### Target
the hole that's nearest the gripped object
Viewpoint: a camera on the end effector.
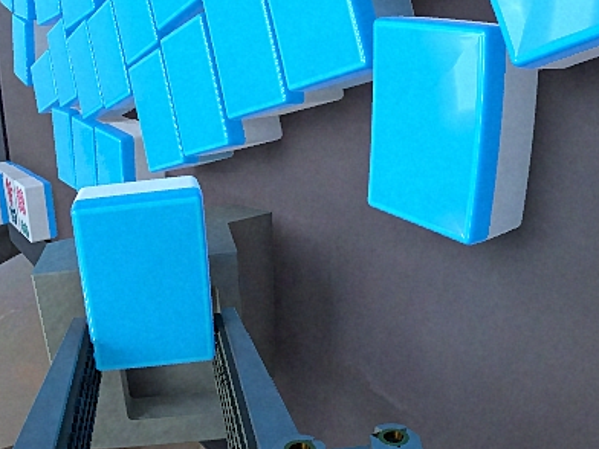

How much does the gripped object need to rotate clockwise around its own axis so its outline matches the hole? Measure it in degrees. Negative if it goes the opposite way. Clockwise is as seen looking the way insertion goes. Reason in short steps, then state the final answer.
Across its leading end, its midline runs from [88, 265] to [203, 253]
Matched to the hole, that would run from [89, 266] to [203, 252]
So it's rolled about 1° clockwise
Answer: -1
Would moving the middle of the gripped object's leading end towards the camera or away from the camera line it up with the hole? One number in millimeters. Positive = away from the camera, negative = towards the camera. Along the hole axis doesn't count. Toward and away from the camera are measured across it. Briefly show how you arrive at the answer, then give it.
Leading end at [146, 259], hole at [170, 356]
Gap along the axis ≈ 10.3 mm
Pushed straight in, it lands at [146, 249]
Its miss has a component of 107.9 px towards the camera
Scale that way ≈ 2.63 px/mm
Offset = 107.9 / 2.63 = 41.0 mm
Answer: 41.0
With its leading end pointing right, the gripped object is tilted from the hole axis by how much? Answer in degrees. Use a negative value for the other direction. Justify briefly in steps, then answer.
Leading end at [146, 259]
20 mm back along its center line: [146, 282]
If it were straight, that would be at [144, 284]
The difference has a component of 1.7 px right
At about 3.5 px/mm, that's 1.7 / 3.5 = 0.5 mm
Its rear end leans asin(0.5 / 20) = 1° that way, so its leading end points left
Answer: -1
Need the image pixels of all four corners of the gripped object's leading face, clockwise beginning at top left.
[77, 187], [196, 174], [209, 327], [99, 338]
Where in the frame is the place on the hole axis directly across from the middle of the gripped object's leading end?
[170, 371]
